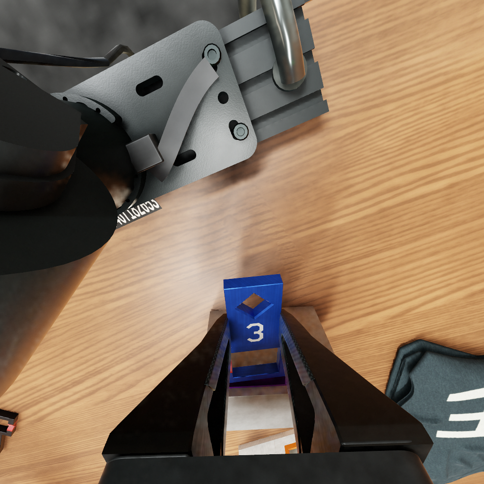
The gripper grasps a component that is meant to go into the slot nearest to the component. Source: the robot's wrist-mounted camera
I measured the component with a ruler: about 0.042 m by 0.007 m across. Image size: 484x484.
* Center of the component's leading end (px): (255, 374)
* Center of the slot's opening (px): (255, 380)
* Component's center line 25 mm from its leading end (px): (254, 353)
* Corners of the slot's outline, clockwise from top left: (224, 376), (285, 373), (287, 384), (223, 387)
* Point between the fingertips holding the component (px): (253, 322)
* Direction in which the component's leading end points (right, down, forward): [0.05, 0.83, 0.56]
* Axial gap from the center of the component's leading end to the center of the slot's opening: 4.9 mm
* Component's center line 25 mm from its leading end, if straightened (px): (254, 347)
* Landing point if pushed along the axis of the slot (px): (255, 379)
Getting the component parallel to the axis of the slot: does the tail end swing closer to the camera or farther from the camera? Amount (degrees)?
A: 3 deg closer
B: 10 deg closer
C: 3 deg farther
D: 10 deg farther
D
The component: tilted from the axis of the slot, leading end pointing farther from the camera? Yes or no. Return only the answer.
Yes
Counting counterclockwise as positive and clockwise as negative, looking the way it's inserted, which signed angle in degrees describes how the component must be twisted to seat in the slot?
-4°
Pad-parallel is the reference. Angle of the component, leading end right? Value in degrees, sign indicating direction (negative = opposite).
0
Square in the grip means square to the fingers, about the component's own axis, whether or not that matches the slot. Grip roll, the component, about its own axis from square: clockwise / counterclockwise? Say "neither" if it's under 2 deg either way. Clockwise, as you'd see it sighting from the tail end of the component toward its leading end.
Counterclockwise
